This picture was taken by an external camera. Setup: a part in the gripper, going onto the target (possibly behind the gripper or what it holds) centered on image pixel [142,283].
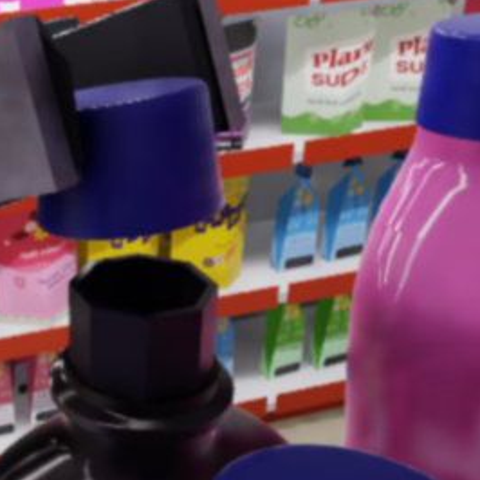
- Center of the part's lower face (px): (129, 212)
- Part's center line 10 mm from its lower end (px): (121, 151)
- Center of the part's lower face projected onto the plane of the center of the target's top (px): (127, 278)
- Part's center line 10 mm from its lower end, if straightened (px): (130, 152)
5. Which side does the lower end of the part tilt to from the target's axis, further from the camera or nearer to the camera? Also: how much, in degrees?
7° nearer
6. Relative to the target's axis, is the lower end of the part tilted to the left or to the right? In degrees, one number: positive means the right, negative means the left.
8
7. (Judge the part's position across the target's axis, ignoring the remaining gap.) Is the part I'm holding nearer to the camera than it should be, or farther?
It's farther than it should be.
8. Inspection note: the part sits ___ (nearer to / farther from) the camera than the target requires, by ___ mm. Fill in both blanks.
Farther from, 2 mm
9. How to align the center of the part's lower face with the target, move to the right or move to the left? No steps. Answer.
Right
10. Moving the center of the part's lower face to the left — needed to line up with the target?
No
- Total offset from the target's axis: 3 mm
